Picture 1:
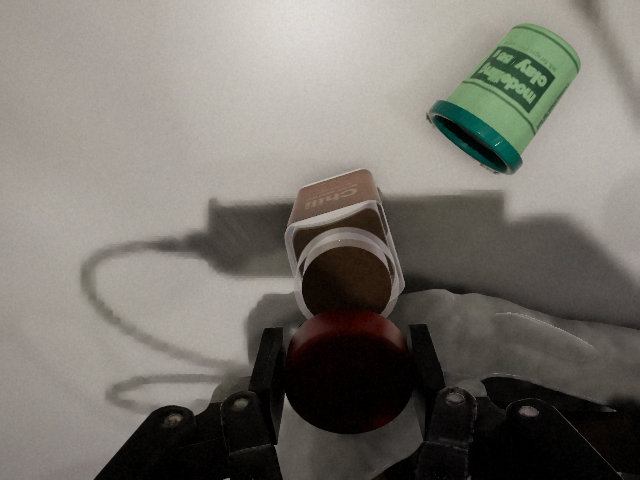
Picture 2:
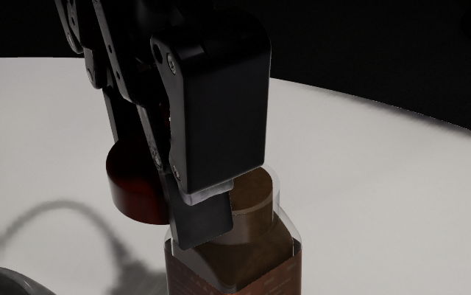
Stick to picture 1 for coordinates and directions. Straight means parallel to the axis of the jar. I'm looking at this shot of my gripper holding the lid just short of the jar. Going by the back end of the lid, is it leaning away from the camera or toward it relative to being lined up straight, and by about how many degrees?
Away from the camera, 4°
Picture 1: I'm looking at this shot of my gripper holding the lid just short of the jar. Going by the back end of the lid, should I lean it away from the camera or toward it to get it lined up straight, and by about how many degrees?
Toward the camera, 4°
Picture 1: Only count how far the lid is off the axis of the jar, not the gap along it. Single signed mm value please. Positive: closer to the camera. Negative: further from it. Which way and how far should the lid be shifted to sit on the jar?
25
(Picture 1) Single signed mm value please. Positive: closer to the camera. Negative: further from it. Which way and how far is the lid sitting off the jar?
-25
